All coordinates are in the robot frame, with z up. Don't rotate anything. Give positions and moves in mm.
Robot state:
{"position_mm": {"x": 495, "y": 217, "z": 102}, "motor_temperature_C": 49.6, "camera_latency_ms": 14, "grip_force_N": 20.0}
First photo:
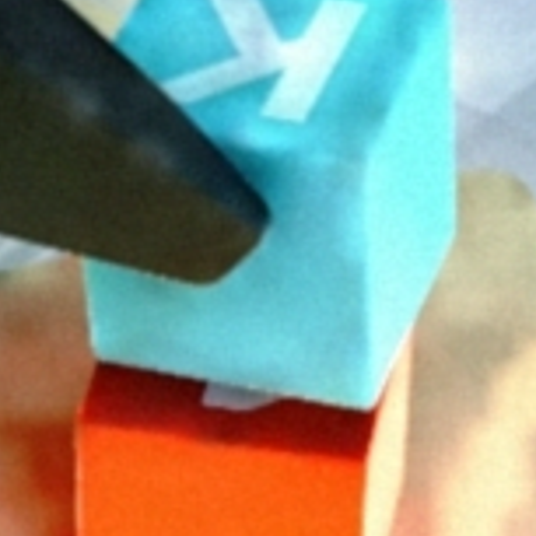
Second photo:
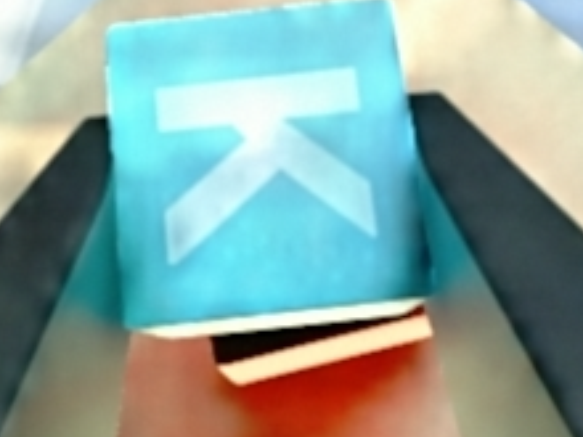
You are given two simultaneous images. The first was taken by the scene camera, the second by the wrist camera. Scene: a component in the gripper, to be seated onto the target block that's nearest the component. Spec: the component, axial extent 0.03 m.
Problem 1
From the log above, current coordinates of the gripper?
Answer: {"x": 495, "y": 217, "z": 102}
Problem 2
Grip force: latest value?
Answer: 20.0 N
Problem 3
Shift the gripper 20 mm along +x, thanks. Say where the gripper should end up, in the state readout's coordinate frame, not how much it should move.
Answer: {"x": 515, "y": 217, "z": 102}
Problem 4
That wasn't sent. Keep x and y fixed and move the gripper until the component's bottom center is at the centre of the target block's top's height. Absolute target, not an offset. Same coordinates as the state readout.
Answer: {"x": 495, "y": 217, "z": 98}
